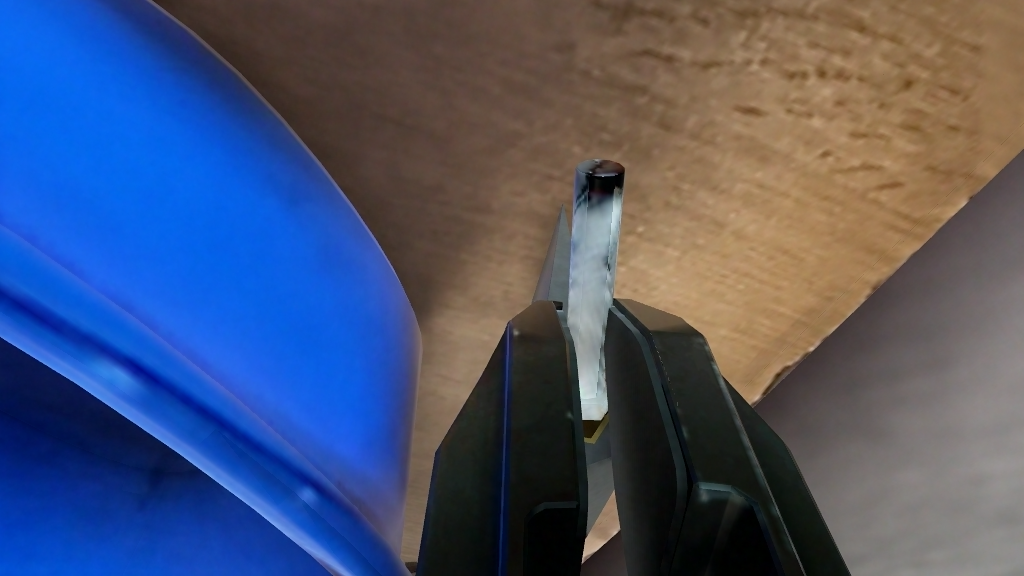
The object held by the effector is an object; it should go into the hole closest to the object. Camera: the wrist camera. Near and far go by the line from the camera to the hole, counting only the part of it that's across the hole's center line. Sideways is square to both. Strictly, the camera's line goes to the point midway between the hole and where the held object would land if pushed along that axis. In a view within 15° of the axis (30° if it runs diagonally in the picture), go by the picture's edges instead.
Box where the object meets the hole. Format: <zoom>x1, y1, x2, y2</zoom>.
<zoom>410, 170, 760, 520</zoom>
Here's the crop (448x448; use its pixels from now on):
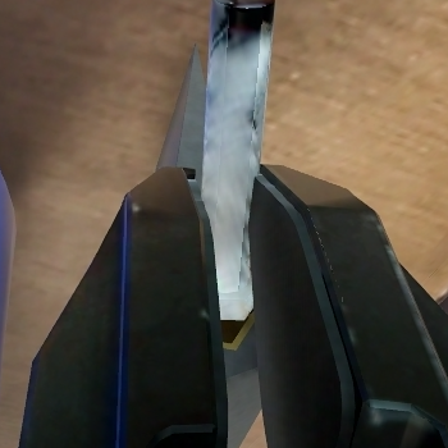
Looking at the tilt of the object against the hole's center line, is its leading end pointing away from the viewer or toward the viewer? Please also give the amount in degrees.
toward, 4 degrees
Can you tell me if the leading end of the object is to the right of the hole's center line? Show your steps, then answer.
Leading end at (221, 297), hole at (204, 300)
Gap along the axis ≈ 1.8 mm
Pushed straight in, it lands at (218, 305)
Its miss has a component of 14.6 px to the right
Scale that way ≈ 6.8 px/mm
Offset = 14.6 / 6.8 = 2.1 mm
=> yes
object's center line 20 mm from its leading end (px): (229, 184)
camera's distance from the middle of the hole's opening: 12.1 cm
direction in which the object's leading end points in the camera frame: [0.00, 0.86, 0.52]
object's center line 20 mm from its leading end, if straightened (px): (264, 202)
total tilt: 15 degrees
